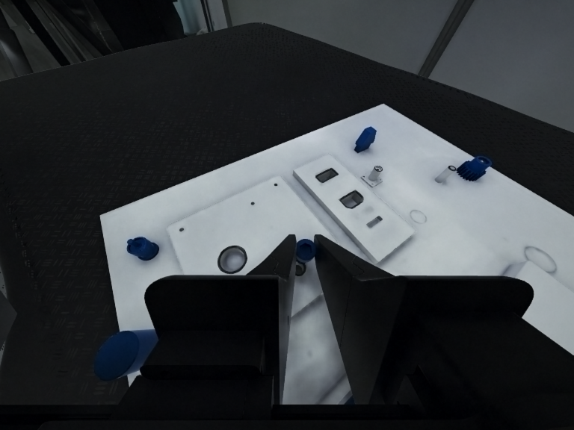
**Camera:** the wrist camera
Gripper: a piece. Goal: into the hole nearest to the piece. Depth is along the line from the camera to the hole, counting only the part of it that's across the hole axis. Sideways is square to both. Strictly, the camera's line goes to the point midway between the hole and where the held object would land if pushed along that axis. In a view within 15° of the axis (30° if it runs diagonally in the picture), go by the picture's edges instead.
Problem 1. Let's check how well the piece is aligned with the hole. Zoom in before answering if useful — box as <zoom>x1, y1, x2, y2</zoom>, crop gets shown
<zoom>240, 200, 340, 300</zoom>
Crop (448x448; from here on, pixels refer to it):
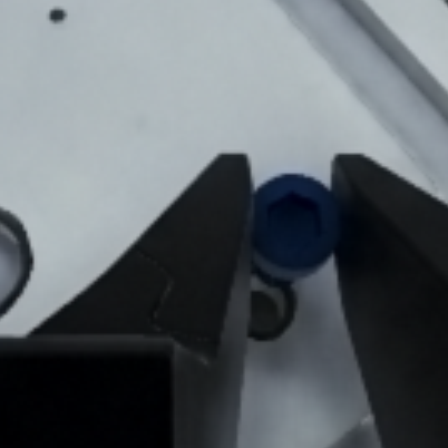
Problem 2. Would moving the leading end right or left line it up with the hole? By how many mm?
0.5 mm left
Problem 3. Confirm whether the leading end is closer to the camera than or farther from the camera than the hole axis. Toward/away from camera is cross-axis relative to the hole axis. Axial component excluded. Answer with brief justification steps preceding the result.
Leading end at (276, 262), hole at (259, 301)
Gap along the axis ≈ 6.3 mm
Pushed straight in, it lands at (272, 273)
Its miss has a component of 31.0 px farther from the camera
Scale that way ≈ 5.86 px/mm
Offset = 31.0 / 5.86 = 5.3 mm
Final answer: farther
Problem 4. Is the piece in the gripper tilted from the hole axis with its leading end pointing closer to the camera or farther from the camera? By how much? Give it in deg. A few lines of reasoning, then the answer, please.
If it were straight, the piece would be seen about 19° from end-on
It's seen about 12° from end-on
Its back end leans 19 - 12 = 7° closer to the camera, so its leading end points farther from the camera
Final answer: 7 degrees farther
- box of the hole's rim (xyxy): [232, 274, 286, 328]
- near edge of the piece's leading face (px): (267, 286)
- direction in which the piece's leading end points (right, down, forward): [-0.01, 0.42, 0.91]
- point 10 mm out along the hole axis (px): (265, 284)
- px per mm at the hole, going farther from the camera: 6.0
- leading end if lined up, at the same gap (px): (262, 290)
